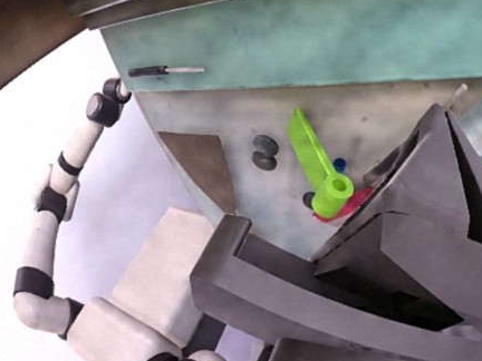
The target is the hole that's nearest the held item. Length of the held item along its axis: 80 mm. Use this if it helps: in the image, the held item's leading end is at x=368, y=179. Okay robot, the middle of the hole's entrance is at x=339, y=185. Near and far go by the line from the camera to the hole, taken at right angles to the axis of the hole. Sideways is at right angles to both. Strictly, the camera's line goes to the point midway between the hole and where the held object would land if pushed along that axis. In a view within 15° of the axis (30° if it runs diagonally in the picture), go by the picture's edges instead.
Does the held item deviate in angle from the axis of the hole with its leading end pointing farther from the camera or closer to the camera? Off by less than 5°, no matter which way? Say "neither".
neither
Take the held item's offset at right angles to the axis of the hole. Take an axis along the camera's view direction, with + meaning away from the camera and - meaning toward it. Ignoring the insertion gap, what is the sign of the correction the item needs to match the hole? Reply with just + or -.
+
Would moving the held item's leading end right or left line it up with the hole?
left
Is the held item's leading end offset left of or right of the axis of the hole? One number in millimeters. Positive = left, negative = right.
-11.3
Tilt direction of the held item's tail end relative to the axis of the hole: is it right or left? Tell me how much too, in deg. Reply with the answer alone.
right, 11°
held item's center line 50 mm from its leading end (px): x=430, y=134
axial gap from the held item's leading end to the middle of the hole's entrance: 21.2 mm
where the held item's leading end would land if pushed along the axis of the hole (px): x=353, y=199
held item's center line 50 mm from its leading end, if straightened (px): x=414, y=116
